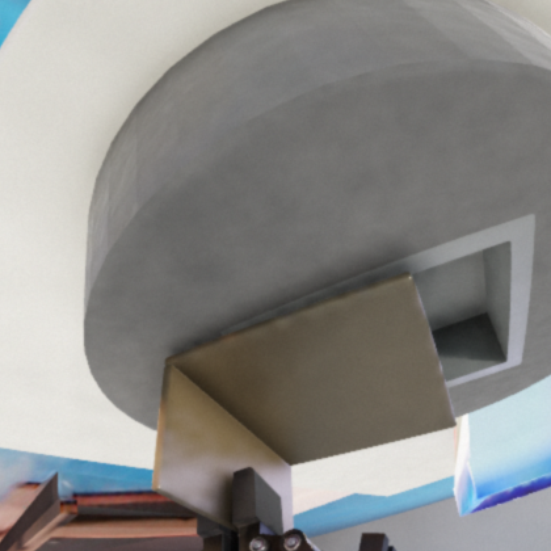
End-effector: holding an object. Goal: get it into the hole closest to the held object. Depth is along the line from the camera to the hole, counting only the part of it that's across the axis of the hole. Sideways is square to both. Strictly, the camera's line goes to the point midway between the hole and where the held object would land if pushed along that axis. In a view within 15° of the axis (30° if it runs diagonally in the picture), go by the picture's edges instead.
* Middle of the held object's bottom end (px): (332, 391)
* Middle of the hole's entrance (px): (409, 348)
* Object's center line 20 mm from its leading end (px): (338, 448)
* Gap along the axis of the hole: 0.0113 m
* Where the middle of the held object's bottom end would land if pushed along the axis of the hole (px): (324, 359)
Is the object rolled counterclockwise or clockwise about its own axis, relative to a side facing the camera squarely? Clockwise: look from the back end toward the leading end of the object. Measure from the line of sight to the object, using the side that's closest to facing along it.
Counterclockwise
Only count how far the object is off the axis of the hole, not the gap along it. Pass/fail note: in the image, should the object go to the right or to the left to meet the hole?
To the right
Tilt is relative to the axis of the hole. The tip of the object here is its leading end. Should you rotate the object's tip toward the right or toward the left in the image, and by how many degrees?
Toward the left, 5°
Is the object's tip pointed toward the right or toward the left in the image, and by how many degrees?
Toward the right, 5°
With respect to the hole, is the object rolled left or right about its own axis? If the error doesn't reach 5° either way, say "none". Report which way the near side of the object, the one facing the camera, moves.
none
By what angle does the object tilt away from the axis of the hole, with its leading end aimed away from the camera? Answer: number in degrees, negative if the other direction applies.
+11
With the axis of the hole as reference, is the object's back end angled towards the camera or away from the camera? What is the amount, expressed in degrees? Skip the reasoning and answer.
11° towards
